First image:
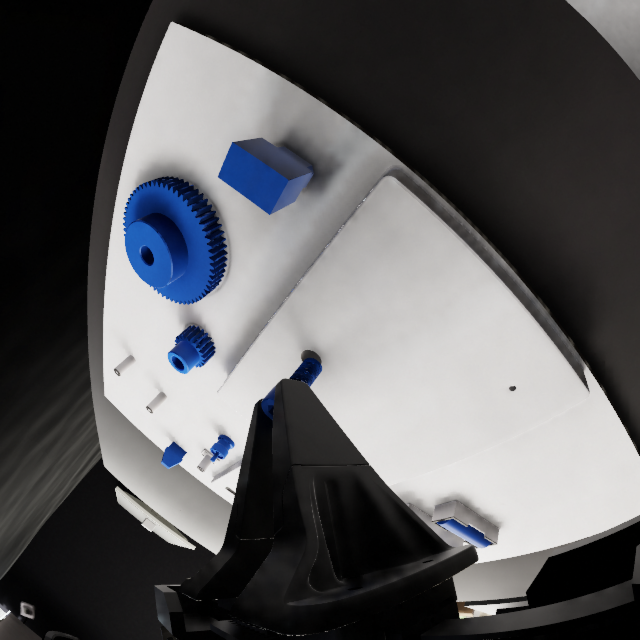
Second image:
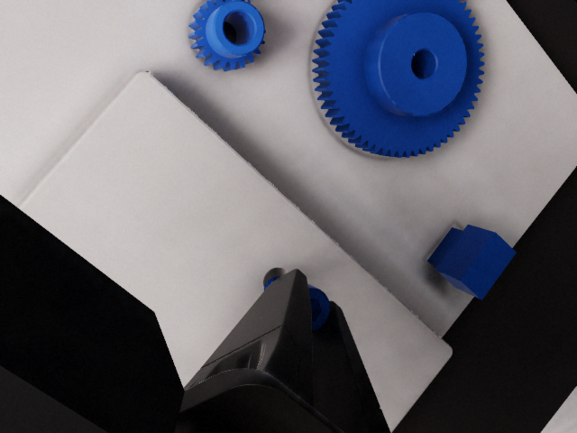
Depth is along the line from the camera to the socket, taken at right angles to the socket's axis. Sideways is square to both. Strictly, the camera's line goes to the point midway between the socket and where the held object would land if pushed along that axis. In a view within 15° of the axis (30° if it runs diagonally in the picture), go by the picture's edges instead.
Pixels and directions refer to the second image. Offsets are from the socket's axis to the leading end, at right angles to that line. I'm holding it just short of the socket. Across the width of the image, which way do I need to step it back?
To the right.
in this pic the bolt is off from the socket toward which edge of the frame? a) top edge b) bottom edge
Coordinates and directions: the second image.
b
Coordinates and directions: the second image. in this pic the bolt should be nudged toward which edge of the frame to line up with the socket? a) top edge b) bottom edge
a
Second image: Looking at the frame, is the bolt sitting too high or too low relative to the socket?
Too low
